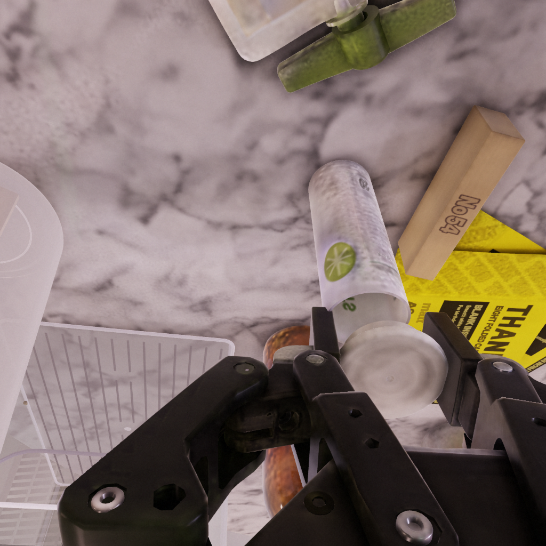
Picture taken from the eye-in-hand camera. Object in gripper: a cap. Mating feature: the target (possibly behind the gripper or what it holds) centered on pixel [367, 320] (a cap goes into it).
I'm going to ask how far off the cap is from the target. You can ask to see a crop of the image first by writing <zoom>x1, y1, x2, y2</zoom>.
<zoom>270, 270, 430, 430</zoom>
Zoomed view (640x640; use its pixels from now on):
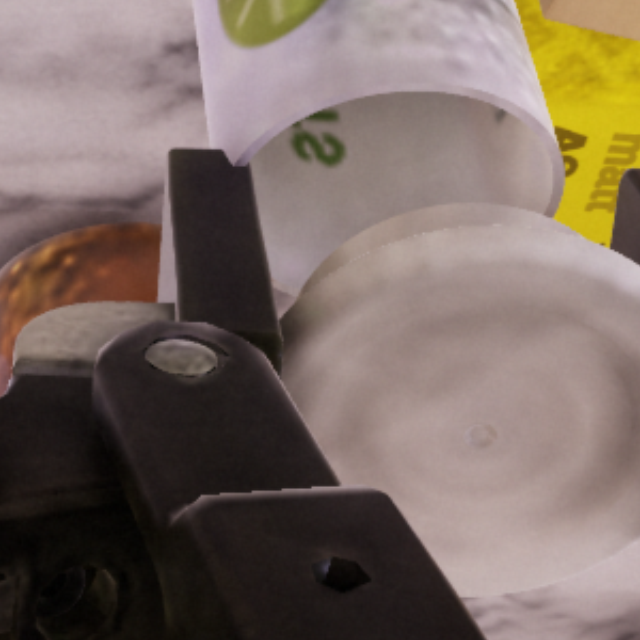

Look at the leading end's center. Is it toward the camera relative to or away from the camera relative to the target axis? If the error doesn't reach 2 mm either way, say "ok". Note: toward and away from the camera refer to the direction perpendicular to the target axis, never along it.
ok

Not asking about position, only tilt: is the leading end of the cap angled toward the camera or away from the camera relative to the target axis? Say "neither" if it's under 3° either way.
Away

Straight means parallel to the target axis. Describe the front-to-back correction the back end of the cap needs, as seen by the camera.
Leaning away from the camera
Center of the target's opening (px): [390, 201]
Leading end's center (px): [456, 342]
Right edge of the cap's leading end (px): [630, 310]
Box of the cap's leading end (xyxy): [285, 202, 630, 470]
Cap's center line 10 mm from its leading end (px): [477, 428]
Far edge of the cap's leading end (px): [483, 467]
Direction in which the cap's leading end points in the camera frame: [0.04, -0.50, 0.87]
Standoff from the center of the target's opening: 16 mm
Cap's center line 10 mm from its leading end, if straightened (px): [480, 450]
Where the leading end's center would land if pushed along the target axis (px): [422, 191]
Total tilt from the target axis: 15°
